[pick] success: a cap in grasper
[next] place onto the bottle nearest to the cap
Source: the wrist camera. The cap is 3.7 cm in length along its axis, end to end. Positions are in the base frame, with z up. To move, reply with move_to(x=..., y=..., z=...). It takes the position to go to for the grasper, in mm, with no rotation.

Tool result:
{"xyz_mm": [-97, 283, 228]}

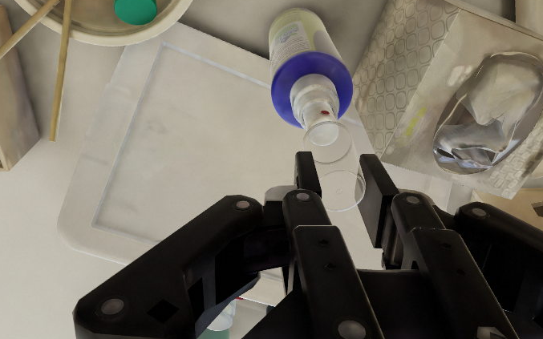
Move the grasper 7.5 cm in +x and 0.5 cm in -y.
move_to(x=-22, y=278, z=228)
